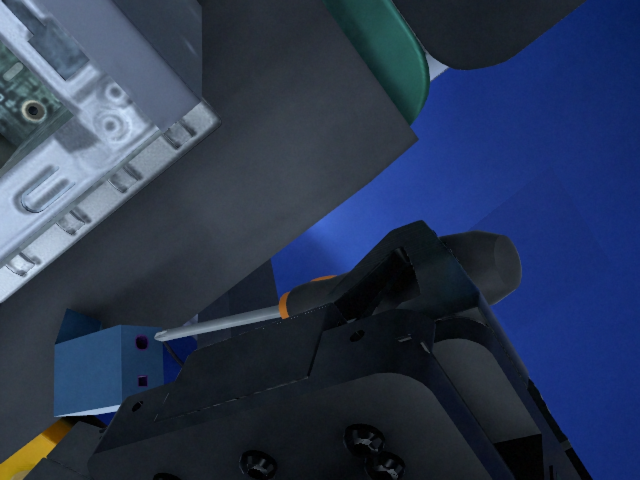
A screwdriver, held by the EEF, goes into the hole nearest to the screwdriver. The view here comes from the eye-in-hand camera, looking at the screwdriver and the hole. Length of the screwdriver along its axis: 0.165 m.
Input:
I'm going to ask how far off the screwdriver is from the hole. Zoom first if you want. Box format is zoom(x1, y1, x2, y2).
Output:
zoom(120, 300, 220, 400)
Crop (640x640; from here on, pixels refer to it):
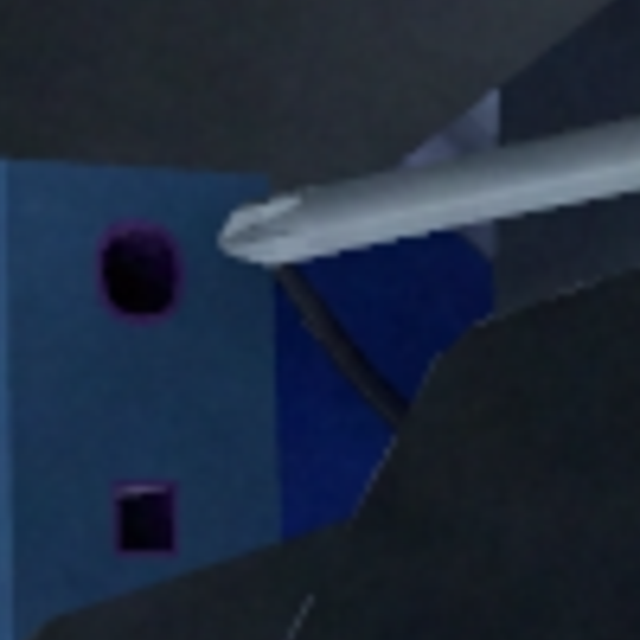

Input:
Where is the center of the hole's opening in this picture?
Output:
(140, 272)

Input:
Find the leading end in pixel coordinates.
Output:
(227, 240)

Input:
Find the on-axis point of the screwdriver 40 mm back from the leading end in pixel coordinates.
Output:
(616, 157)

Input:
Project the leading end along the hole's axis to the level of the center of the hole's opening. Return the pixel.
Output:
(131, 266)

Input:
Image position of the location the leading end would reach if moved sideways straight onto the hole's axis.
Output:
(235, 246)

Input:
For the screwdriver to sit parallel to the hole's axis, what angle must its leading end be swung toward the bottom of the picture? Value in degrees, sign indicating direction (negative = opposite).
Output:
2

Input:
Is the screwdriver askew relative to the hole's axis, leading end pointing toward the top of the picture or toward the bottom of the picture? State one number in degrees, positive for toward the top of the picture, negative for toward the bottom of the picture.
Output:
2

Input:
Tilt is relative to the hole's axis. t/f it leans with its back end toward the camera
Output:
true

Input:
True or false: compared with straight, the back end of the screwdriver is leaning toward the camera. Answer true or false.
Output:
true
